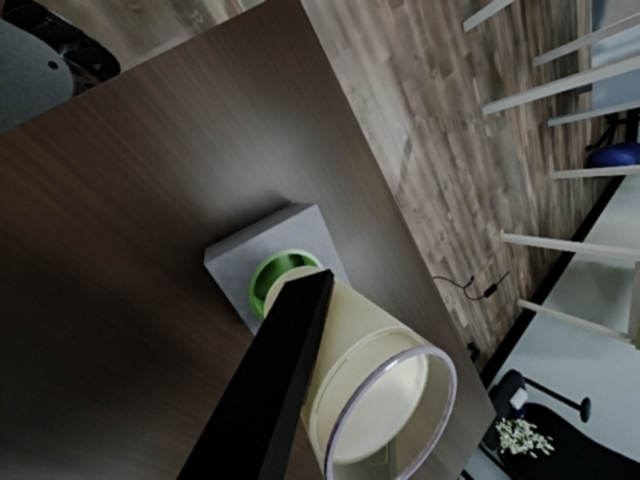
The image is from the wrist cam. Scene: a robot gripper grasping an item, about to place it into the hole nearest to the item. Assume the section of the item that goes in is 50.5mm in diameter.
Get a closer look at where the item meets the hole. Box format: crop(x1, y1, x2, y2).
crop(160, 190, 450, 480)
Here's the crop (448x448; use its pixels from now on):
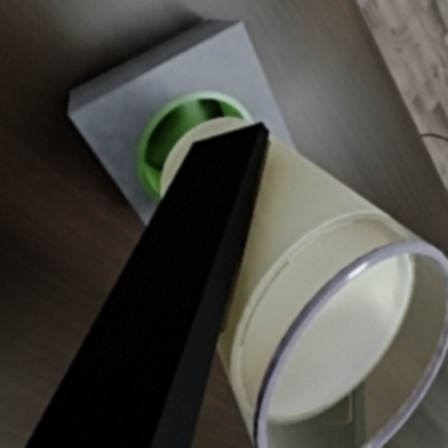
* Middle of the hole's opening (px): [201, 152]
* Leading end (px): [220, 173]
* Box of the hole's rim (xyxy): [144, 98, 250, 204]
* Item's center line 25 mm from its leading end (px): [245, 204]
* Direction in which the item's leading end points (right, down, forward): [-0.43, -0.19, 0.89]
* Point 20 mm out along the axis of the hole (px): [217, 170]
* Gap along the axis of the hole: 19.0 mm
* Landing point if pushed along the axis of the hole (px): [204, 155]
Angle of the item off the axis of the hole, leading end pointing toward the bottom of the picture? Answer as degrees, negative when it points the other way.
-1
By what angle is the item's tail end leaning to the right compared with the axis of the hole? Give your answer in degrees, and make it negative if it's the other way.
-1
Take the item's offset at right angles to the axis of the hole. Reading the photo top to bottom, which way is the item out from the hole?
Toward the bottom
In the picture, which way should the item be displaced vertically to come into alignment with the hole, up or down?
Up
